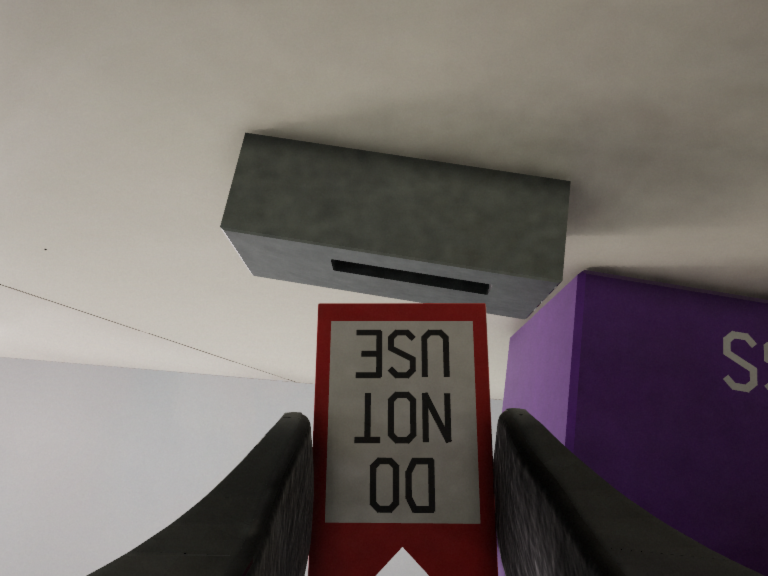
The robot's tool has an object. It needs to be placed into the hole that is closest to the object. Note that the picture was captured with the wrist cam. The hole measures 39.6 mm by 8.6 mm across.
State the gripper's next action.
Swing the object's rear end 9° left, pivoting on its leading end. Move the object 1.44 cm away from the camera. Then guide it straight in.

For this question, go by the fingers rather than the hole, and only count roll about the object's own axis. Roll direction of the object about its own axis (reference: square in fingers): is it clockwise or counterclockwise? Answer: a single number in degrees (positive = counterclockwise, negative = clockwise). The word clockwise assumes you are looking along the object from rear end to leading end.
1

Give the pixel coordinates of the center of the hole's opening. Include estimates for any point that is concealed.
(410, 277)

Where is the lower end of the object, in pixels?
(401, 305)

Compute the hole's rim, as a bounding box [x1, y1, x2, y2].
[330, 258, 493, 295]

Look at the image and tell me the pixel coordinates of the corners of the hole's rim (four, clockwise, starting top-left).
(330, 258), (493, 284), (487, 295), (333, 270)

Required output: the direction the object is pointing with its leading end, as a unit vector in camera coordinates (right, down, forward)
[0.01, -0.96, 0.28]

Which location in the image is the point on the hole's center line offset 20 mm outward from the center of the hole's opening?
(397, 356)

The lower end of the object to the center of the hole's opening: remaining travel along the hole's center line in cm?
1.15 cm

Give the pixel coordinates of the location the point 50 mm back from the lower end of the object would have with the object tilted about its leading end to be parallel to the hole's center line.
(361, 551)

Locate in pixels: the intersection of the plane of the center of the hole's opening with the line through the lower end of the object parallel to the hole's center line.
(409, 256)
